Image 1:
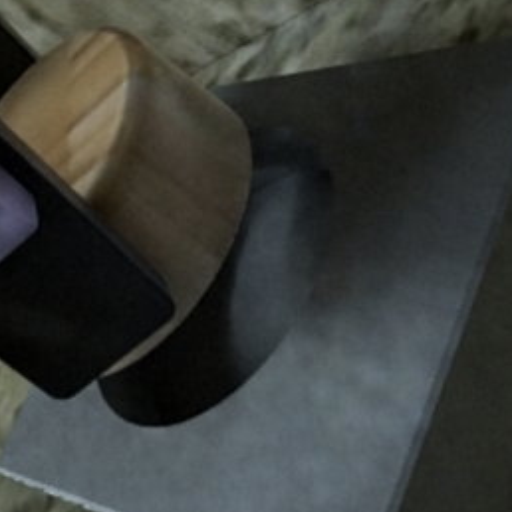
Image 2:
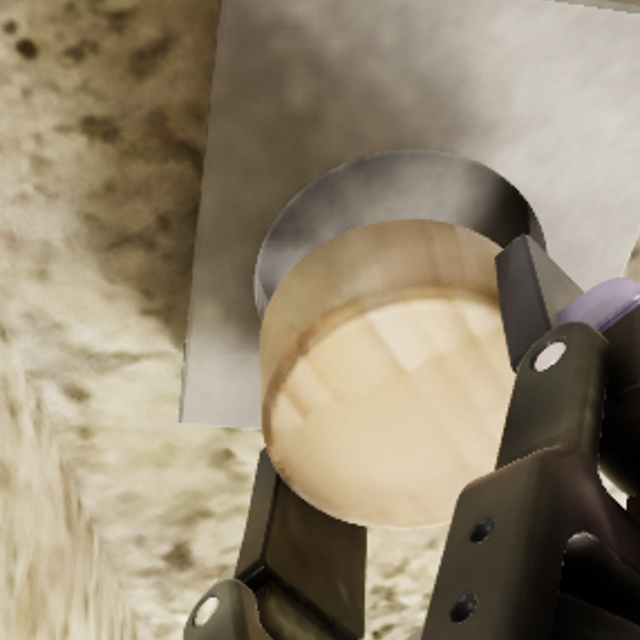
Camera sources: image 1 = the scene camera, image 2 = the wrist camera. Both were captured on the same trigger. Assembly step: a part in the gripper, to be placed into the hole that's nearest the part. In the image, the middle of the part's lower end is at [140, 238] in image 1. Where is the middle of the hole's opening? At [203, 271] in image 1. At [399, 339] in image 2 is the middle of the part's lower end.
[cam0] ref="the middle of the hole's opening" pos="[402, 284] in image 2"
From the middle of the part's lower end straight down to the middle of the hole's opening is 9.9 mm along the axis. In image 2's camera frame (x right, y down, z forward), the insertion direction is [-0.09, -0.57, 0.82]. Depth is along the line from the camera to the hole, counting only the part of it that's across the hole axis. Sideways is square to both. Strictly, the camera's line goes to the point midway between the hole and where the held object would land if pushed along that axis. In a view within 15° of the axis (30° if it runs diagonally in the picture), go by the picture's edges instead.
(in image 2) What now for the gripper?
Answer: Shift the part 0.3 cm right and 0.5 cm to the near side. Then guide it straight in.
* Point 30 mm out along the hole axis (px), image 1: [54, 176]
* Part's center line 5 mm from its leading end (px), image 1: [116, 222]
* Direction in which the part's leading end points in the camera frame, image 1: [0.69, 0.43, 0.59]
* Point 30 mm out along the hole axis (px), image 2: [427, 386]
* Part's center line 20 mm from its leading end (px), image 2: [415, 412]
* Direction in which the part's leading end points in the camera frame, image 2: [-0.08, -0.57, 0.82]
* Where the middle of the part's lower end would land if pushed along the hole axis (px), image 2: [392, 308]
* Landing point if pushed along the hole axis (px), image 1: [185, 266]
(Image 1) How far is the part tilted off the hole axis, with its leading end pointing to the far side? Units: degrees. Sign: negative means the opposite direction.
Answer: 0
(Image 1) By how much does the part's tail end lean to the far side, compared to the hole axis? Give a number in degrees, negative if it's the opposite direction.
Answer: 0
